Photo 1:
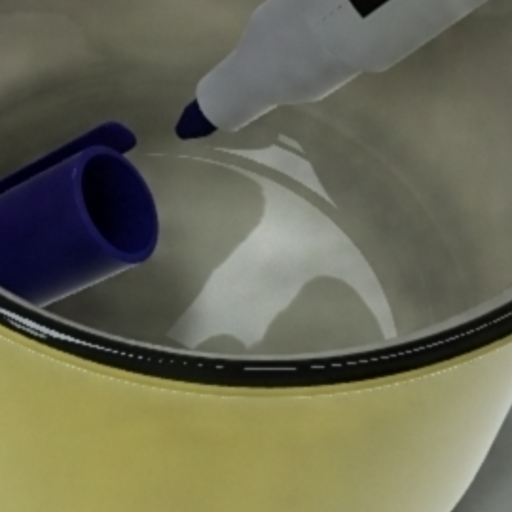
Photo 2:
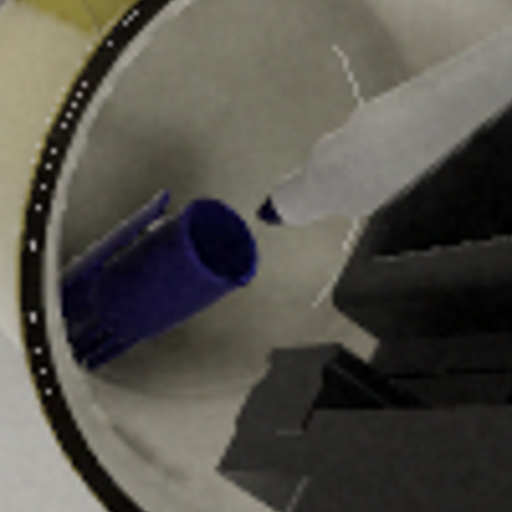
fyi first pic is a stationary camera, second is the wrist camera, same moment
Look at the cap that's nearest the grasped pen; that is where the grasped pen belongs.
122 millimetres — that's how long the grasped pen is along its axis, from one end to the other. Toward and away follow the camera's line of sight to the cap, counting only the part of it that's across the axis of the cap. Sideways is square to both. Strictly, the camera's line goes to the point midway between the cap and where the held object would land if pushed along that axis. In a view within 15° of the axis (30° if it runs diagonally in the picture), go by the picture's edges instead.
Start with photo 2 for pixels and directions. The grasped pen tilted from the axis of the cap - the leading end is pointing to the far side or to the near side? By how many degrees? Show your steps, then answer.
Leading end at [260, 217]
50 mm back along its center line: [497, 100]
If it were straight, that would be at [505, 51]
The difference has a component of 28.6 px to the near side
At about 3.75 px/mm, that's 28.6 / 3.75 = 7.6 mm
Its back end leans asin(7.6 / 50) = 9° that way, so its leading end points to the far side
Final answer: far side, 9°
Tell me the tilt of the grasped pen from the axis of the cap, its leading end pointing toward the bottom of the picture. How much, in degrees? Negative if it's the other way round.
-5
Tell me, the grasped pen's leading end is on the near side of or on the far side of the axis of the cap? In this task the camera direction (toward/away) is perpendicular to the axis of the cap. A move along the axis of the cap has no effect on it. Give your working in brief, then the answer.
Photo 2: leading end at [260, 217], cap at [221, 241]
Photo 1: leading end at [178, 134], cap at [118, 203]
Let g be the gap along the axis, d the offset away from photo 2's camera, and s the offset downward in photo 2
s ≈ 0.3 mm
In photo 2 it looks 6.9 mm out along the axis: 0.75 g + 0.66 d = 6.9
In photo 1 it looks -4.2 mm across the axis (down is positive): 0.97 d + 0.26 s = -4.2
Solving: g = 13.1 mm, d = -4.4 mm
Final answer: near side
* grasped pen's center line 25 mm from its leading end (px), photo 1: [325, 26]
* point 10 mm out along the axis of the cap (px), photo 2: [261, 214]
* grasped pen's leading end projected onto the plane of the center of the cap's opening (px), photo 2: [206, 253]
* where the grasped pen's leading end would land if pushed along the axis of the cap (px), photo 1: [97, 175]
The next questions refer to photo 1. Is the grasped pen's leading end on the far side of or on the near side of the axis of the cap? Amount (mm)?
near side, 1.4 mm
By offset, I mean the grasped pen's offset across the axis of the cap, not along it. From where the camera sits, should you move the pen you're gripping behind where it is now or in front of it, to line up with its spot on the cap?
Behind
